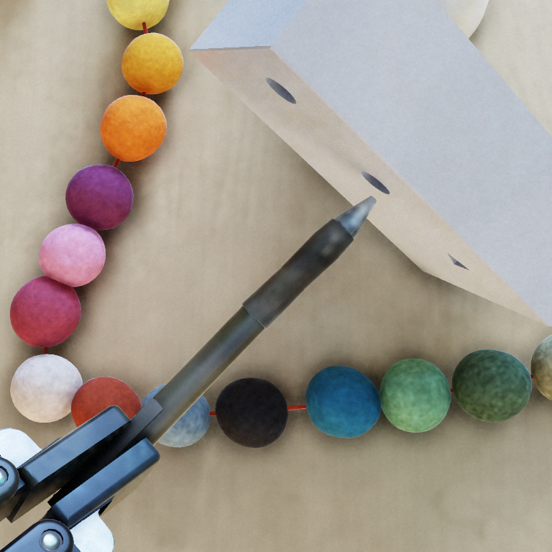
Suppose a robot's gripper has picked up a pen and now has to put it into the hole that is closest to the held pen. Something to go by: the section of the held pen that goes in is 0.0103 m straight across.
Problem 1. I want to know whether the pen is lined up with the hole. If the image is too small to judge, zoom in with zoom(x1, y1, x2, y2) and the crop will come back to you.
zoom(270, 130, 460, 320)
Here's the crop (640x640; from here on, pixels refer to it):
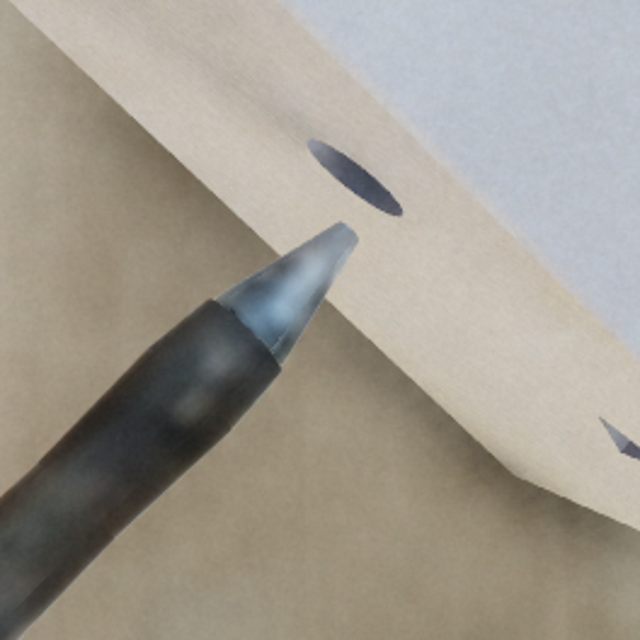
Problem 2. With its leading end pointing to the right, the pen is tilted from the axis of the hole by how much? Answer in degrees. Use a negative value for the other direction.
6
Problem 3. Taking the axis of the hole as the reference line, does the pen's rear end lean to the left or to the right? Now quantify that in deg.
6° left
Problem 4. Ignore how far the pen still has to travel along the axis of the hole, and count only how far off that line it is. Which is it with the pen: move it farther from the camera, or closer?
Move it farther from the camera, 9.7 mm.
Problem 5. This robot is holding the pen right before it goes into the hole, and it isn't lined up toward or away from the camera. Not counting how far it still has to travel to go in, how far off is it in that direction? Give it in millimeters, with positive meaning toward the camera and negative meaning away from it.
+9.7 mm
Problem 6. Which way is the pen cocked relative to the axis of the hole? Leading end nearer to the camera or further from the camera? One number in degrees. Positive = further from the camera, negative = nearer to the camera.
-1
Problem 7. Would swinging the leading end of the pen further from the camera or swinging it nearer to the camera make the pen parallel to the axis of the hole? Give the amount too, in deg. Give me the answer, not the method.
1° further
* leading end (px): [350, 229]
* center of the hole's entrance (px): [354, 178]
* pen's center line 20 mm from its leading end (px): [190, 390]
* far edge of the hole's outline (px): [347, 188]
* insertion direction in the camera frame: [0.62, -0.78, 0.05]
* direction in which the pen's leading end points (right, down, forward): [0.70, -0.71, 0.03]
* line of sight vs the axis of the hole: 78°
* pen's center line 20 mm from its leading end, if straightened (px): [209, 407]
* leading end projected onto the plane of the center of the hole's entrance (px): [391, 177]
